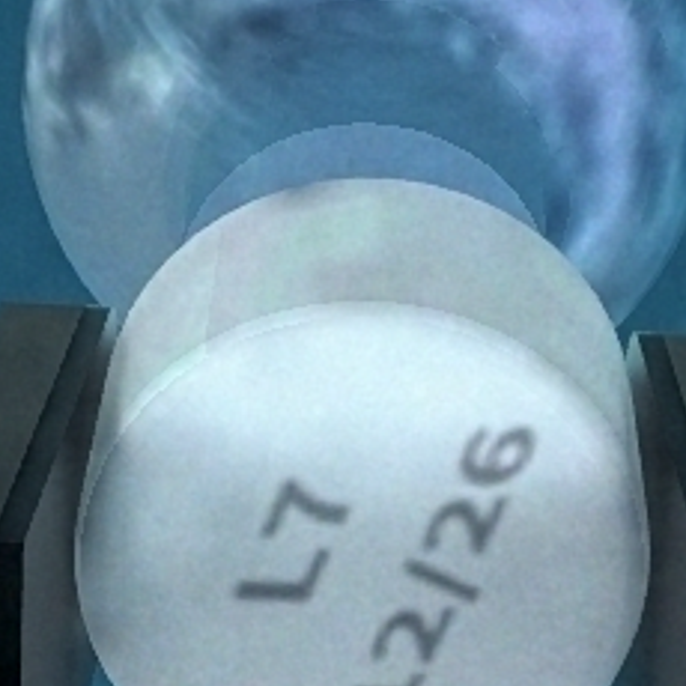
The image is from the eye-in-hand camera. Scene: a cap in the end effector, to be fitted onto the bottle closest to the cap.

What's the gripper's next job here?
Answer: Move the cap 2 mm away from the viewer. Then push it straight on.

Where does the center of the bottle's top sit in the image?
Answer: x=364, y=299

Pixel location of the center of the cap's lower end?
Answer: x=368, y=420

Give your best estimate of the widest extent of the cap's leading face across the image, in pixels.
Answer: 528

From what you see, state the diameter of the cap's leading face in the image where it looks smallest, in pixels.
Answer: 470

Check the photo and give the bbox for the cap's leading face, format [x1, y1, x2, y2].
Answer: [104, 175, 632, 649]

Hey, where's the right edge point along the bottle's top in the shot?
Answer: x=555, y=301

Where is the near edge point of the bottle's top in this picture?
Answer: x=366, y=122

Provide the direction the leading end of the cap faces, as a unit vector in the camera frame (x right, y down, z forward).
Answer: [-0.02, -0.32, 0.95]

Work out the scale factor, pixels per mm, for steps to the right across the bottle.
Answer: 14.5

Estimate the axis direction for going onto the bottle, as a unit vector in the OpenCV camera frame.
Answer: [-0.02, -0.34, 0.94]

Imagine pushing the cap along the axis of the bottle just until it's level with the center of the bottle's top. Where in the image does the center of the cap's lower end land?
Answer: x=369, y=274

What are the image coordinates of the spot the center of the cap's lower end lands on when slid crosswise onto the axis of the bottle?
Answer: x=362, y=448
